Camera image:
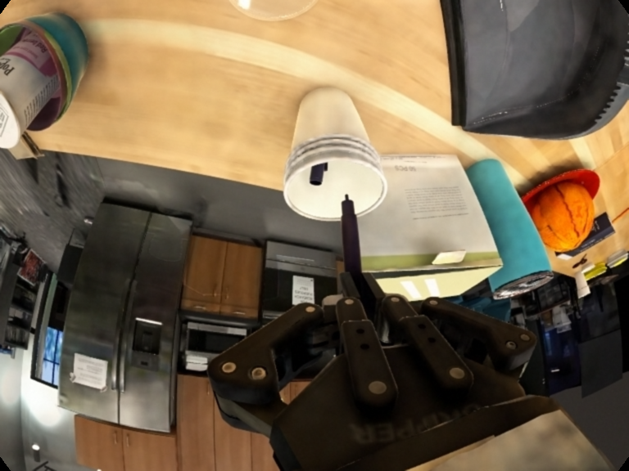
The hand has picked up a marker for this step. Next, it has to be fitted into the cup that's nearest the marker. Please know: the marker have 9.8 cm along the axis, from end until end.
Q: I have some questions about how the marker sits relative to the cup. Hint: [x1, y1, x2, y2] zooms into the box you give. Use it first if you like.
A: [170, 50, 410, 290]
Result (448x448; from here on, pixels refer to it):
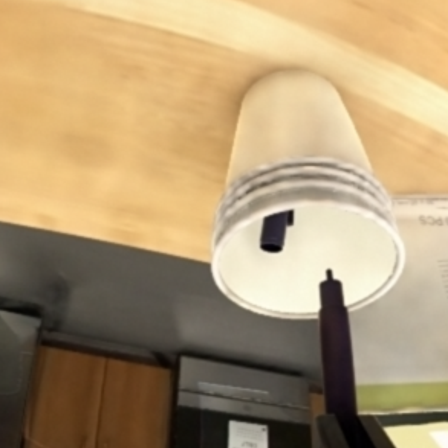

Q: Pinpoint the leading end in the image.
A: (328, 269)

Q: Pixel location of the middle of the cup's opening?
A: (309, 270)

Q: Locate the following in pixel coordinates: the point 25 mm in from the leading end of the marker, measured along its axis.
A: (334, 325)

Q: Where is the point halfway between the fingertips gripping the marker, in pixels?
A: (342, 440)

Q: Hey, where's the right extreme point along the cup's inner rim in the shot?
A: (398, 261)

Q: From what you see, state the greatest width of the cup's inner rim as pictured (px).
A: 179

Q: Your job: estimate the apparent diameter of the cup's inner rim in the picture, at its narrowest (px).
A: 109

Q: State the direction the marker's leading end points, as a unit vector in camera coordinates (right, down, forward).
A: [-0.02, -0.91, 0.41]

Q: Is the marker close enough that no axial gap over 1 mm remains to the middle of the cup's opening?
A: no

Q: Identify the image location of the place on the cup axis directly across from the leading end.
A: (309, 277)

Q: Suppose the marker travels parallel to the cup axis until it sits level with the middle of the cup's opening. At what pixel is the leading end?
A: (328, 262)

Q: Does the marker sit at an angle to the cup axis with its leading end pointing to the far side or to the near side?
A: near side

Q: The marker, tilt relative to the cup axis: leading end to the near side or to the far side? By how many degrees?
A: 4° to the near side

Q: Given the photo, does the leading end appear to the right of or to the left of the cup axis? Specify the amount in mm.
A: 8.0 mm right

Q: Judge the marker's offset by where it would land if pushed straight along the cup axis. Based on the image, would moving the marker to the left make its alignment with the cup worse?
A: No

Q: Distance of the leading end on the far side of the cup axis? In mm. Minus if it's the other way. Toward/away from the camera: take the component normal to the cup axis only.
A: -4.1

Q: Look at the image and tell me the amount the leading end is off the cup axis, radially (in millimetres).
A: 9.0
